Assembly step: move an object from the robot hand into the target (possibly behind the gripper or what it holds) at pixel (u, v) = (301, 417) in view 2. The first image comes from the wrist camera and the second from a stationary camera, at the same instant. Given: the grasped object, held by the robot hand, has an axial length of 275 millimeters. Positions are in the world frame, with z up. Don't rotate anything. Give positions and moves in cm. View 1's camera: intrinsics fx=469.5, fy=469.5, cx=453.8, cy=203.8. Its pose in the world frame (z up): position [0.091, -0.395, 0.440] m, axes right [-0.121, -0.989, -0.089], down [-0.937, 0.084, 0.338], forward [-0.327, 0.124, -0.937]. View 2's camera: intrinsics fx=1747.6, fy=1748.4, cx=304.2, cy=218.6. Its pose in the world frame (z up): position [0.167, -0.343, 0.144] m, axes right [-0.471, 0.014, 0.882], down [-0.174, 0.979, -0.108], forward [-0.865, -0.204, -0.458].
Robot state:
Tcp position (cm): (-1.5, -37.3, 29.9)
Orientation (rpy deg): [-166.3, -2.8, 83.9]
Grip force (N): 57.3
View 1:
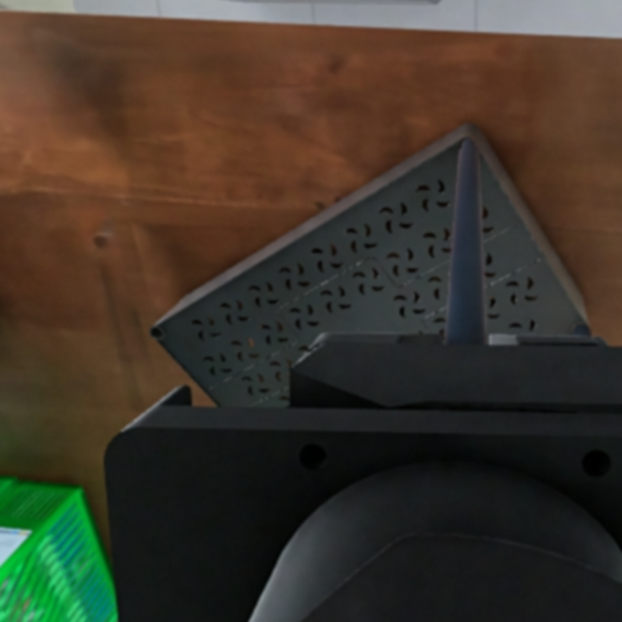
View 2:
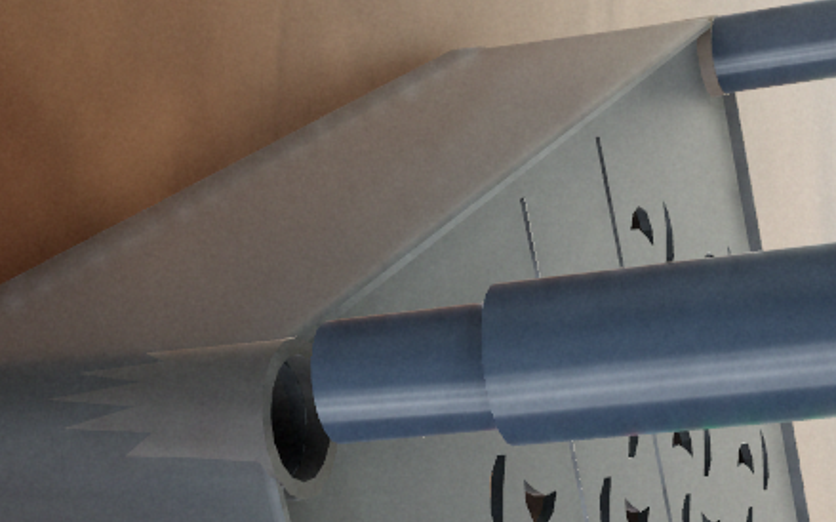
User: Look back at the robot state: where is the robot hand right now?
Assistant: (-1.5, -37.3, 29.9)
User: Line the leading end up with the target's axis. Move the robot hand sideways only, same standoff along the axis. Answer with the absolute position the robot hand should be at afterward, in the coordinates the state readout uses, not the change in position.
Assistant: (-1.6, -37.0, 29.9)
